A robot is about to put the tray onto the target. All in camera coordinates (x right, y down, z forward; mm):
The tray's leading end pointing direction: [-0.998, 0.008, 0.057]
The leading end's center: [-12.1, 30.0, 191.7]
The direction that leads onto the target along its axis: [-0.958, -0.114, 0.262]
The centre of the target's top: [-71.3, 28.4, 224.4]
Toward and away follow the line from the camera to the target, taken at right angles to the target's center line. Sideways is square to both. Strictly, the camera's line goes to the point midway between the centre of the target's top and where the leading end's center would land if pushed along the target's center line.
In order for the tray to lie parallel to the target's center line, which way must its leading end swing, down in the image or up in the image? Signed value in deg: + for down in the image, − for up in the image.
-9
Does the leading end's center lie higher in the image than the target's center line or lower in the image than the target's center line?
higher
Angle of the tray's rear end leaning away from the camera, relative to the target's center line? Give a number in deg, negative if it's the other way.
10
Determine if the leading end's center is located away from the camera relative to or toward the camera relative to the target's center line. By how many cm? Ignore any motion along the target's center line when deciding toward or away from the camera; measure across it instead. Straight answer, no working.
toward, 1.68 cm
